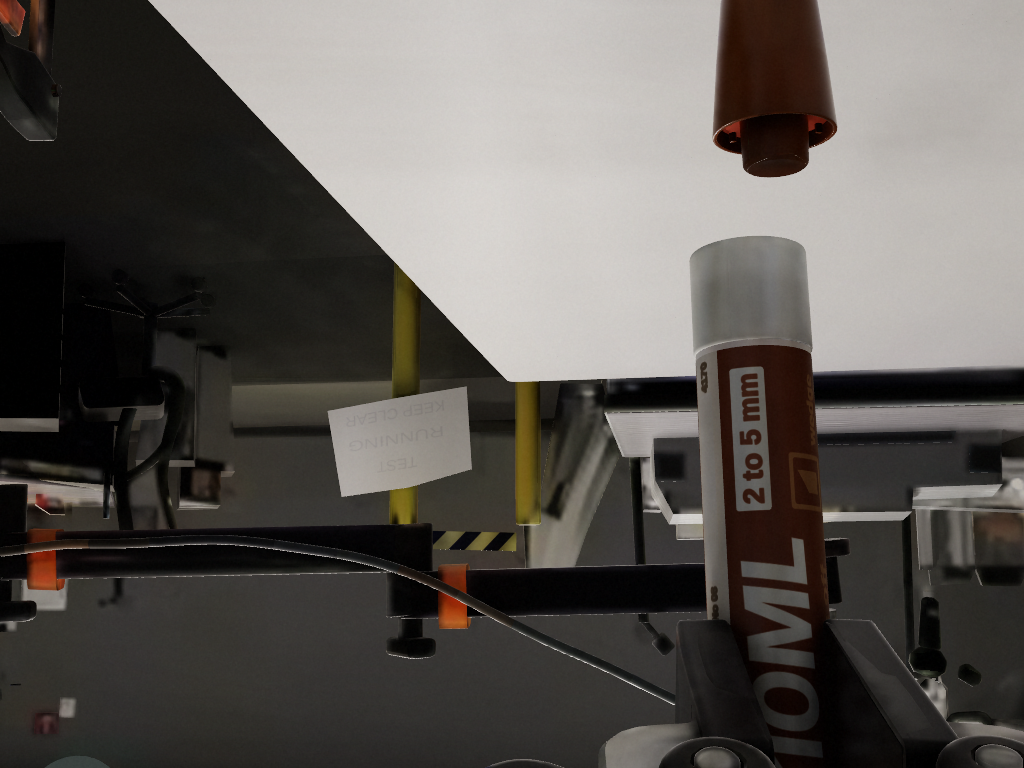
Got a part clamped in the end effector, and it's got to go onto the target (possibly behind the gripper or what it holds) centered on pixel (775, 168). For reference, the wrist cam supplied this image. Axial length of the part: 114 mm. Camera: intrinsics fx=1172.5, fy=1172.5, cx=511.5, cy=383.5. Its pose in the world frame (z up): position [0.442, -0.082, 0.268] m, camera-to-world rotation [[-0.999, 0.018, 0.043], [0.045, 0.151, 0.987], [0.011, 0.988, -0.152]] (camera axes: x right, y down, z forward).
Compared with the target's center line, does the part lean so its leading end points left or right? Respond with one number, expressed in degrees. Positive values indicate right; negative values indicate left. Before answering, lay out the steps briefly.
Leading end at (747, 255)
50 mm back along its center line: (765, 580)
If it were straight, that would be at (761, 581)
The difference has a component of 5.0 px right
At about 6.95 px/mm, that's 5.0 / 6.95 = 0.7 mm
Its rear end leans asin(0.7 / 50) = 1° that way, so its leading end points left
=> -1
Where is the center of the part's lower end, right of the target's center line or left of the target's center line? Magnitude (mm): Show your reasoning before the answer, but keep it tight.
Leading end at (747, 255), target at (775, 168)
Gap along the axis ≈ 13.1 mm
Pushed straight on, it lands at (743, 174)
Its miss has a component of 32.6 px left
Scale that way ≈ 6.57 px/mm
Offset = 32.6 / 6.57 = 5.0 mm
=> Left, 5.0 mm
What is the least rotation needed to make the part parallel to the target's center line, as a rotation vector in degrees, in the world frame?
[-5, 0, 0]
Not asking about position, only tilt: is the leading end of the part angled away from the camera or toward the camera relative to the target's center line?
Away
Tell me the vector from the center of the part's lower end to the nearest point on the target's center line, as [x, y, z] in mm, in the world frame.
[-4.6, -2.5, 0.0]
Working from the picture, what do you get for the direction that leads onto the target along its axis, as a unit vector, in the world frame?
[0.00, 0.00, -1.00]
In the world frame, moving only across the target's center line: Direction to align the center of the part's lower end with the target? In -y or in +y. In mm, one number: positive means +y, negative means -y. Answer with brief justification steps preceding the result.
Move right ≈ 5.0 mm, along [-0.98, -0.17, 0.00]
Move away from the camera ≈ -1.7 mm, along [-0.17, 0.98, 0.00]
y: 5.0 × -0.17 + -1.7 × 0.98 = -2.5 mm
=> -2.5
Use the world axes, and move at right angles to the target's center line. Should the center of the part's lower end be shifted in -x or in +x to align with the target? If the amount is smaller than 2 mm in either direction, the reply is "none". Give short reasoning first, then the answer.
Move right ≈ 5.0 mm, along [-0.98, -0.17, 0.00]
Move away from the camera ≈ -1.7 mm, along [-0.17, 0.98, 0.00]
x: 5.0 × -0.98 + -1.7 × -0.17 = -4.6 mm
=> -x
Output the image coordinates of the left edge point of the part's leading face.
(689, 260)
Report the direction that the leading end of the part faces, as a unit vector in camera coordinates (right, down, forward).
[-0.01, -0.97, 0.24]
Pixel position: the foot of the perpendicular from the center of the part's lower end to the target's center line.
(779, 250)
